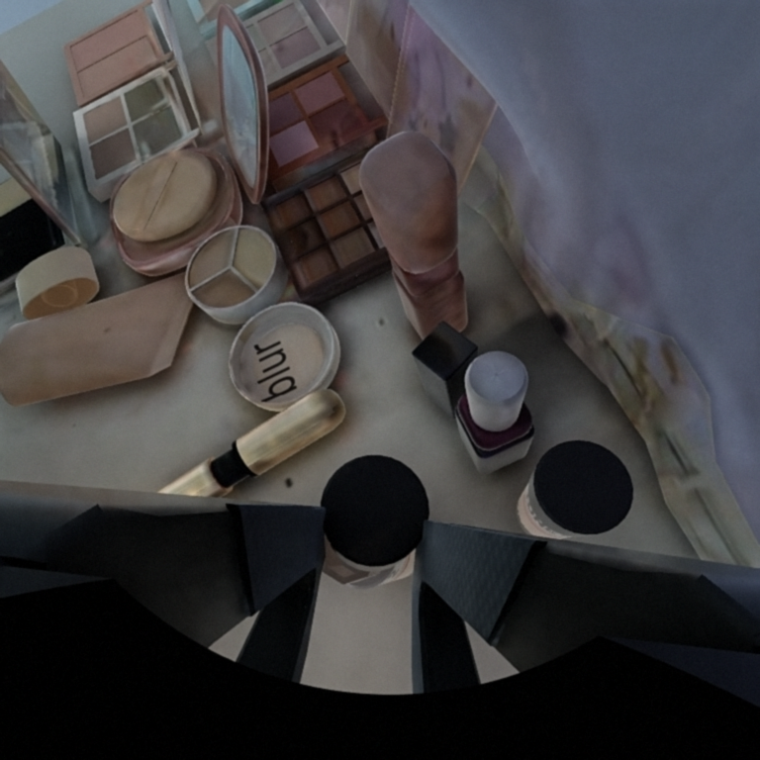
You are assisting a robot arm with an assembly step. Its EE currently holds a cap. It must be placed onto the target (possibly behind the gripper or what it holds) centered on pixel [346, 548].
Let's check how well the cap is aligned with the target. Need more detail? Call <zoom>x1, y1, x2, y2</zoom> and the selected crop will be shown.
<zoom>300, 420, 500, 620</zoom>
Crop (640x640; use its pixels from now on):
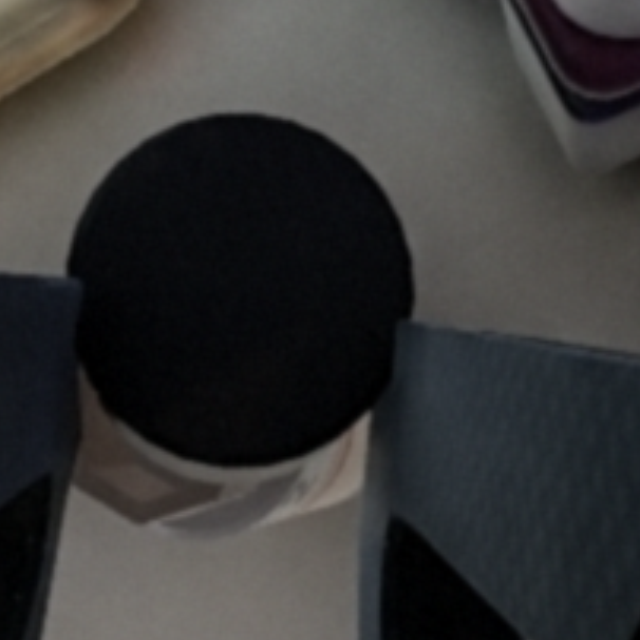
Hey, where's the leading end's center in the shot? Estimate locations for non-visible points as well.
[232, 323]
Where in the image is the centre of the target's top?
[150, 410]
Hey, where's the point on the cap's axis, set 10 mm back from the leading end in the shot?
[237, 297]
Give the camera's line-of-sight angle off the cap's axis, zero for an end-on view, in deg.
8.7 degrees
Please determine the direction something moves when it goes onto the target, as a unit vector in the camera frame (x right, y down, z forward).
[0.21, 0.34, 0.92]
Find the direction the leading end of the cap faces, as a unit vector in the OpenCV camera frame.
[-0.04, 0.43, 0.90]
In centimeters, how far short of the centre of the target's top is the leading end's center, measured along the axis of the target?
1.0 cm
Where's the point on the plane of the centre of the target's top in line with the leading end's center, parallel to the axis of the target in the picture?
[263, 331]
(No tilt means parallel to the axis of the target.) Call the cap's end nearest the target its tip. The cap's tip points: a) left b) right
a
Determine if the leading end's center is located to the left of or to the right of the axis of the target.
Right
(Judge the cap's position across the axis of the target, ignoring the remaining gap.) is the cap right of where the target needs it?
yes
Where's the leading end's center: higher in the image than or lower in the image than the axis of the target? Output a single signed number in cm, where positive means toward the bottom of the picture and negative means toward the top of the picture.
-0.5
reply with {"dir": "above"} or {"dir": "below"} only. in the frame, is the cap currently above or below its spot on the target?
{"dir": "above"}
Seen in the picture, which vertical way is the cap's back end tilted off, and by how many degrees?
Up, 5.0°
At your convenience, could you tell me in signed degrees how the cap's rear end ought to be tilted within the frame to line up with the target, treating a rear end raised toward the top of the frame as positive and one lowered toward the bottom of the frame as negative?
-5.0°
